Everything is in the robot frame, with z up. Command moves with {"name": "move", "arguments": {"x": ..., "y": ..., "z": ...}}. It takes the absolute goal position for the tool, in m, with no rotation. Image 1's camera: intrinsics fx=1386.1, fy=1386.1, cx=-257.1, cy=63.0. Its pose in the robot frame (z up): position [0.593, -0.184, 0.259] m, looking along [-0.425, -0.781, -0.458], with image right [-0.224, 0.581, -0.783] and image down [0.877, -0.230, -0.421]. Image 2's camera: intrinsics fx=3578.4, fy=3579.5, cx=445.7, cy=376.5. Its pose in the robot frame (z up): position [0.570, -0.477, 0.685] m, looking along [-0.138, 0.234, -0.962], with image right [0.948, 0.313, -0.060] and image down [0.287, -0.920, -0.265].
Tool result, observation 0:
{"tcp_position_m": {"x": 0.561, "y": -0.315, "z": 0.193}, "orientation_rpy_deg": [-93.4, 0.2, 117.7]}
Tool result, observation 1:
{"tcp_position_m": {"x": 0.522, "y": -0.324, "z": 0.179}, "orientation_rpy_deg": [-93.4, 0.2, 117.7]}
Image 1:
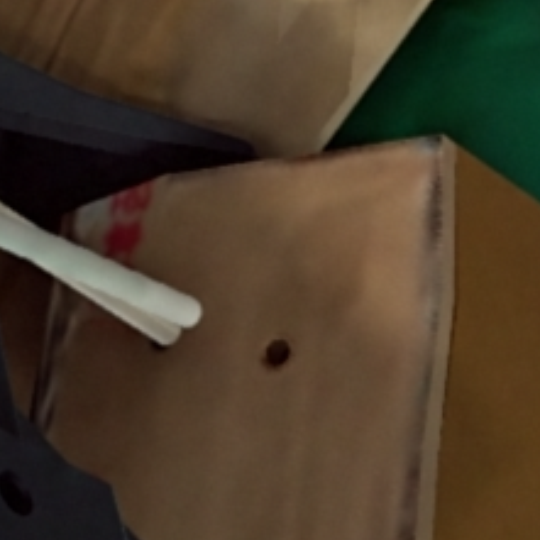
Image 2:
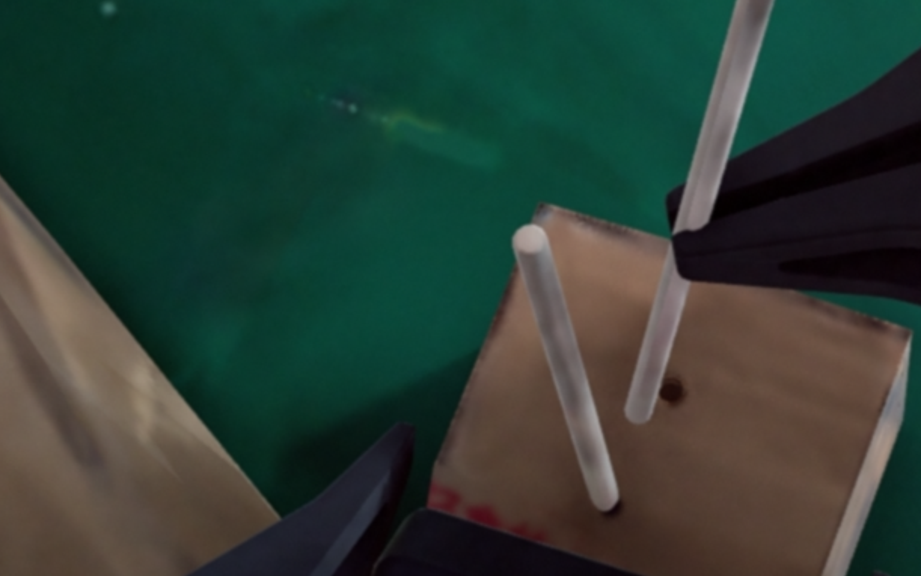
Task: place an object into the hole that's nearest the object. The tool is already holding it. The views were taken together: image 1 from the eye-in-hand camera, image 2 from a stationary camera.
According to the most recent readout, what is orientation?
[-93.4, 0.2, 117.7]
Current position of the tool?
{"x": 0.522, "y": -0.324, "z": 0.179}
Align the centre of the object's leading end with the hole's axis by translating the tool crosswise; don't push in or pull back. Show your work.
Now at {"x": 0.522, "y": -0.324, "z": 0.179}
Move by {"x": 0.003, "y": 0.008, "z": 0.000}
x: 0.522 + 0.003 = 0.525
y: -0.324 + 0.008 = -0.316
z: 0.179 + 0.000 = 0.179
Answer: {"name": "move", "arguments": {"x": 0.525, "y": -0.316, "z": 0.179}}
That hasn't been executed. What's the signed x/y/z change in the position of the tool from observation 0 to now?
{"x": -0.039, "y": -0.009, "z": -0.014}
